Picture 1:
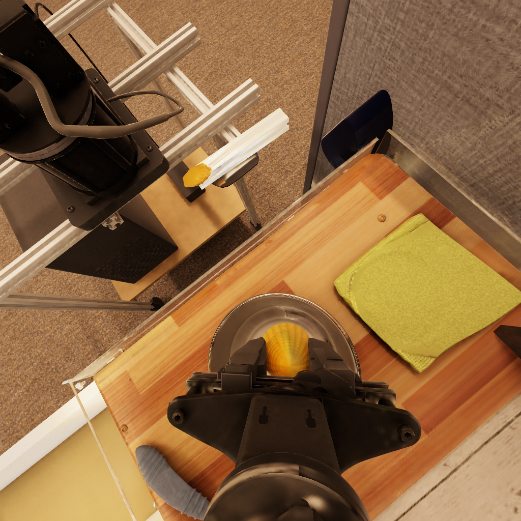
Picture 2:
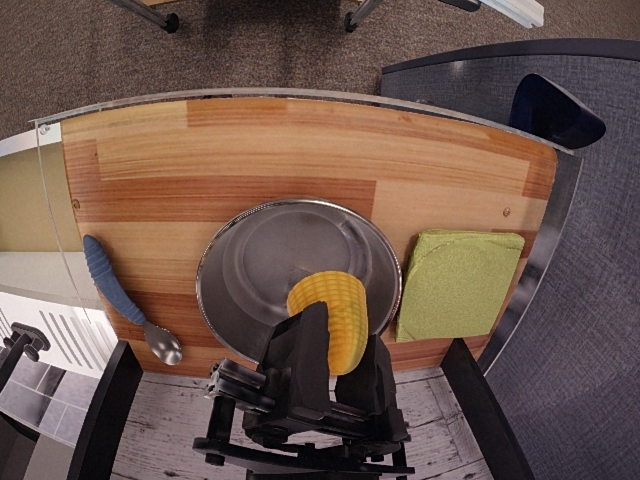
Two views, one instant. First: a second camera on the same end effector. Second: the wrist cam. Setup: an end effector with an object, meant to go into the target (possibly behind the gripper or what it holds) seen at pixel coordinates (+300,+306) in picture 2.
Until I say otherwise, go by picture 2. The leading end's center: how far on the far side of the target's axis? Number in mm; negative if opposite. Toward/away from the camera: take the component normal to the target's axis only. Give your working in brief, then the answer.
Picture 2: leading end at [326, 302], target at [300, 306]
Picture 1: leading end at [286, 350], target at [280, 369]
Let g be the gap along the axis, d the offset away from picture 2's camera, and s the offset to the right in picture 2
s ≈ 14.0 mm
In picture 2 it looks -1.0 mm out along the axis: 0.65 g + 0.76 d - 0.05 s = -1.0
In picture 1 it looks 0.9 mm across the axis (right is positive): 0.89 d + 0.46 s = 0.9
Solving: g = 6.8 mm, d = -6.2 mm
=> -6.2
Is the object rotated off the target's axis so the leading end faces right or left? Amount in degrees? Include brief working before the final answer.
Leading end at [326, 302]
30 mm back along its center line: [337, 349]
If it were straight, that would be at [335, 345]
The difference has a component of 0.9 px right
At about 2.32 px/mm, that's 0.9 / 2.32 = 0.4 mm
Its tail end leans asin(0.4 / 30) = 1° that way, so its leading end points left
=> left, 1 degree
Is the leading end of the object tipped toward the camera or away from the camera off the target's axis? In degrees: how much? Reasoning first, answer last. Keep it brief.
Leading end at [326, 302]
30 mm back along its center line: [337, 349]
If it were straight, that would be at [335, 345]
The difference has a component of 4.3 px away from the camera
At about 1.47 px/mm, that's 4.3 / 1.47 = 2.9 mm
Its tail end leans asin(2.9 / 30) = 6° that way, so its leading end points toward the camera
=> toward, 6 degrees
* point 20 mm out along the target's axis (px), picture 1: [279, 376]
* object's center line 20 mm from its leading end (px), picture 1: [287, 357]
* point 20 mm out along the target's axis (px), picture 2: [302, 332]
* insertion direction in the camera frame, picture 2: [-0.11, -0.45, 0.89]
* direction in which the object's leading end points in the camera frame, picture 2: [-0.13, -0.53, 0.84]
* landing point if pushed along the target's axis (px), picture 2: [325, 293]
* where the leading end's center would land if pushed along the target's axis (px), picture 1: [286, 349]
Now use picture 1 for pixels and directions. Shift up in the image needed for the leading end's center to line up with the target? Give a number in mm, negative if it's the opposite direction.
-14.5
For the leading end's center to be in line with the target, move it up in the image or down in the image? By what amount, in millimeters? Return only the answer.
down, 14.5 mm
